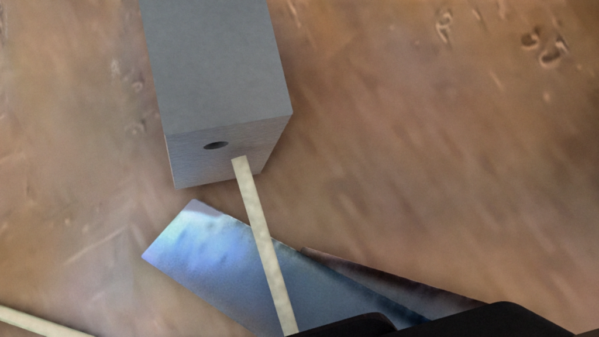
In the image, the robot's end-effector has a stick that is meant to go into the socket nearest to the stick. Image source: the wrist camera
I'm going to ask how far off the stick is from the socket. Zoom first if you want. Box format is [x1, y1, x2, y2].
[160, 120, 280, 240]
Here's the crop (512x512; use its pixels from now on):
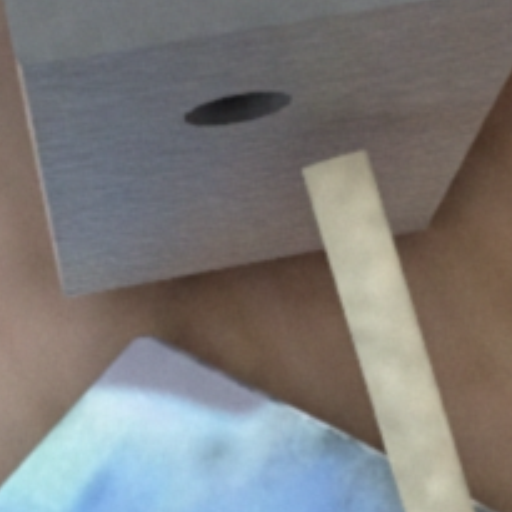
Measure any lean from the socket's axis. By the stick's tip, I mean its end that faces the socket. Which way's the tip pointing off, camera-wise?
Toward the camera.
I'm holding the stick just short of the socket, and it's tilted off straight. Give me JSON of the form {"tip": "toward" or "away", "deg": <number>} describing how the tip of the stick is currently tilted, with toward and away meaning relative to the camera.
{"tip": "toward", "deg": 10}
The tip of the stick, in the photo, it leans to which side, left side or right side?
left
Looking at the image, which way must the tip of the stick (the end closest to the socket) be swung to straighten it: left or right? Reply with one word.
right
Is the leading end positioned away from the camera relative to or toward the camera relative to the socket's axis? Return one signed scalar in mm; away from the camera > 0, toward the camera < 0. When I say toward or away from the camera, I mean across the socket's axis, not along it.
9.9
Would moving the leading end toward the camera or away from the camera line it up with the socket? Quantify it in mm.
Toward, 9.9 mm
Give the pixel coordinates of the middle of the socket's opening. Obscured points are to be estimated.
(238, 109)
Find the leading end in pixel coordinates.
(333, 160)
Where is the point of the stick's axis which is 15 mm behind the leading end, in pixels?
(394, 361)
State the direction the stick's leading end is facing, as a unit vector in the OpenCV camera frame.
[-0.29, -0.96, 0.00]
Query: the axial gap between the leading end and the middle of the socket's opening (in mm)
2.4 mm
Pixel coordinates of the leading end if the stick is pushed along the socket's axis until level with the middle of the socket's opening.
(326, 127)
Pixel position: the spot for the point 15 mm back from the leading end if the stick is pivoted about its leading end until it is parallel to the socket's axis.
(378, 363)
